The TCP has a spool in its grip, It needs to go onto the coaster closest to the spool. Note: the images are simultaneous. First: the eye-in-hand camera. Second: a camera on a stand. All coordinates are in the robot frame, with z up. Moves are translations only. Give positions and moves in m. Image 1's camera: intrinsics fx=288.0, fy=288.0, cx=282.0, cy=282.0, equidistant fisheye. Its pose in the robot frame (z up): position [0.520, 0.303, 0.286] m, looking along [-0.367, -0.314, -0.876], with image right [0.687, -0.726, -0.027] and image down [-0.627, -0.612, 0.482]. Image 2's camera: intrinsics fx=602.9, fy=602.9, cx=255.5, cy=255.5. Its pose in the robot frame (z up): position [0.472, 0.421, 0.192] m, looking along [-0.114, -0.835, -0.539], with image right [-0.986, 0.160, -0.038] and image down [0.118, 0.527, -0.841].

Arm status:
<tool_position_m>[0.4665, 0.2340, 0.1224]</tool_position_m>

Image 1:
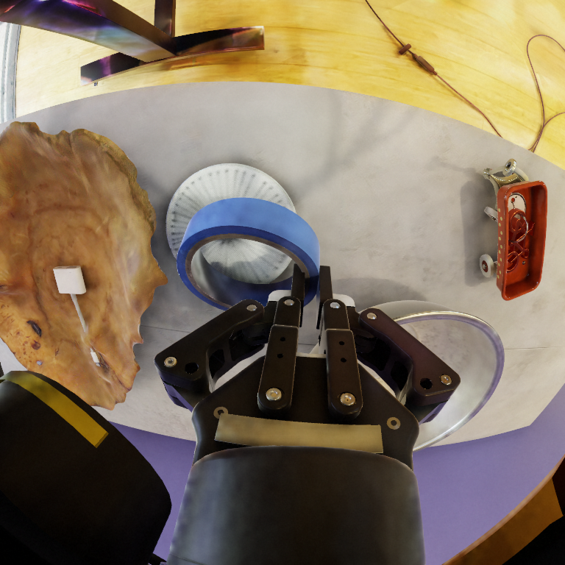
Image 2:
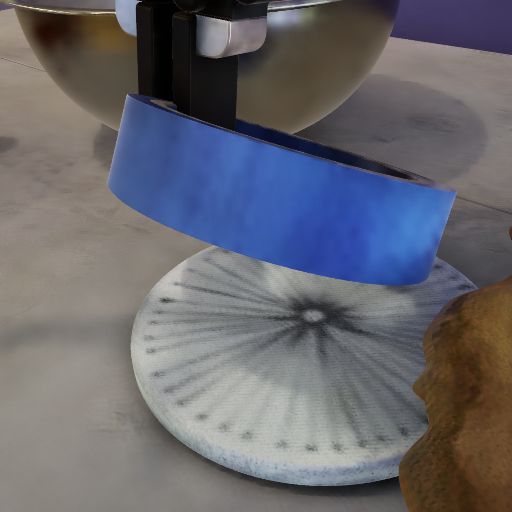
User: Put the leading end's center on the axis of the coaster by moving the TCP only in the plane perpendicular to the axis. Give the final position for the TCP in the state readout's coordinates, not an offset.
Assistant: [0.4578, 0.2526, 0.1224]
